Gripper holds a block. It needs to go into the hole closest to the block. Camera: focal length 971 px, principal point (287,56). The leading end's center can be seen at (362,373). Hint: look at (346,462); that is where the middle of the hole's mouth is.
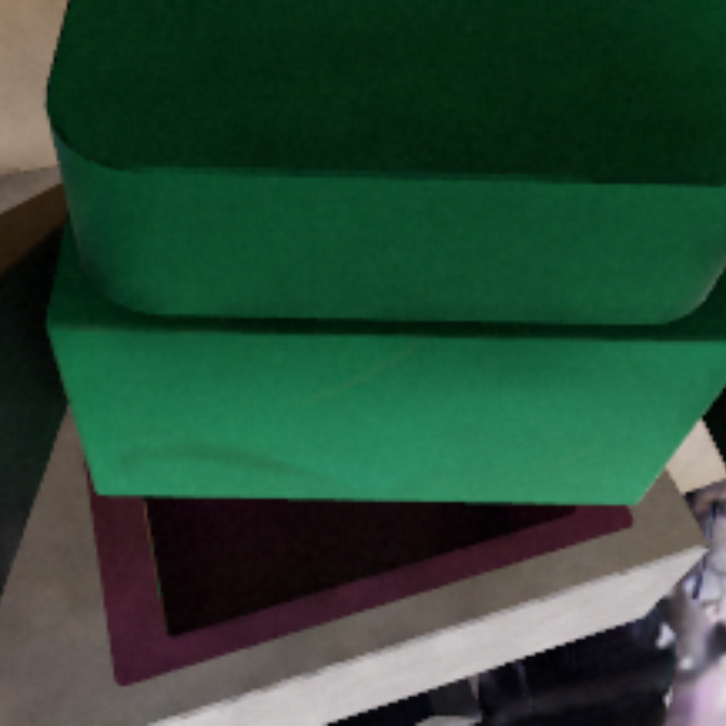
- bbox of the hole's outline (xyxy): [127, 322, 579, 639]
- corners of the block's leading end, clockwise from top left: (127,261), (585,270), (642,506), (93,496)
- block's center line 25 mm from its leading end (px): (380,263)
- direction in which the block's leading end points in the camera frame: [-0.02, 0.71, 0.71]
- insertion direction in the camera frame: [-0.03, 0.70, 0.71]
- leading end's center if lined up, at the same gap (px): (370,323)
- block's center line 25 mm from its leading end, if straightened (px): (381,263)
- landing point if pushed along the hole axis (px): (339,506)
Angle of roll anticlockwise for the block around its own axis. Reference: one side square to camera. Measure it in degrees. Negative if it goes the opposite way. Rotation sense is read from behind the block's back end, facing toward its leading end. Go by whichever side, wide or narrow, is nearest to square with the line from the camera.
11
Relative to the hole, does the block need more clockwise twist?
No.
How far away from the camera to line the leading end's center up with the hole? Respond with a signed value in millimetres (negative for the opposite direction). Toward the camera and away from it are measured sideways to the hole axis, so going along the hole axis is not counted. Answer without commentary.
7.1
